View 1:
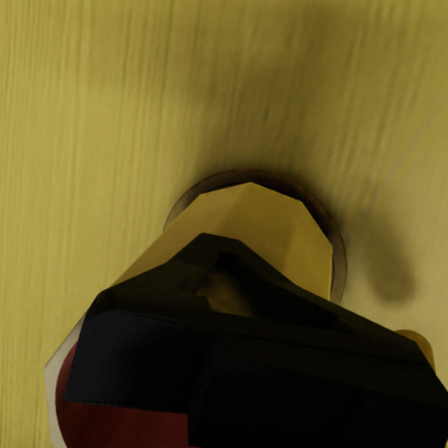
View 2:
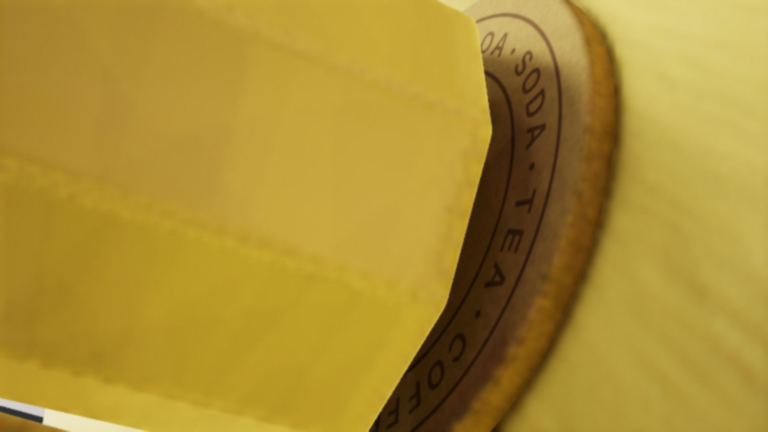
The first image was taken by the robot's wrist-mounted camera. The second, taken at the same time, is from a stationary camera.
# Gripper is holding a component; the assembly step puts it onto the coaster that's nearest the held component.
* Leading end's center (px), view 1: (250, 261)
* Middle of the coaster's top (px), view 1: (249, 264)
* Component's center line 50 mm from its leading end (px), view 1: (224, 319)
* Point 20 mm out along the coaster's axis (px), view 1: (237, 282)
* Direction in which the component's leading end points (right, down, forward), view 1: [0.15, -0.23, 0.96]
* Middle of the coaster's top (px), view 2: (405, 227)
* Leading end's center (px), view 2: (368, 231)
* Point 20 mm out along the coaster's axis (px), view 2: (309, 185)
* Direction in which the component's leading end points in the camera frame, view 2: [0.88, 0.32, 0.35]
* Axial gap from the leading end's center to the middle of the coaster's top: 8.7 mm
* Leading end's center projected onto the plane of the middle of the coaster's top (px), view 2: (410, 249)
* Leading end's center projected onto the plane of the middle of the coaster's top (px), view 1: (255, 254)
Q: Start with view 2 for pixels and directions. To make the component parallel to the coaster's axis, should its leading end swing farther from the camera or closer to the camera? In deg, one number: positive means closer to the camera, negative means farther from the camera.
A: -2
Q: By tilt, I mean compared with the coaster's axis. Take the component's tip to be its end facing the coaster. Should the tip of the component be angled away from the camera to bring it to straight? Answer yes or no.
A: yes
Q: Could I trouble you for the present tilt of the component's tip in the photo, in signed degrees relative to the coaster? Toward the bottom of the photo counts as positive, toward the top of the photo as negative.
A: -4°
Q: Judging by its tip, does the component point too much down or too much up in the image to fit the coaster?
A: up
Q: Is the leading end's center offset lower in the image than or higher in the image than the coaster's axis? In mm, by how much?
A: Lower, 3.4 mm
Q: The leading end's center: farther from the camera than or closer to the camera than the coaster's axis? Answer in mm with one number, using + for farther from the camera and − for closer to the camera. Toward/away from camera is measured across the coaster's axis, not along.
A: -5.6
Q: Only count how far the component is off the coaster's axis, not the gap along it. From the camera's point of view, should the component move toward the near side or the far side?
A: Toward the far side.
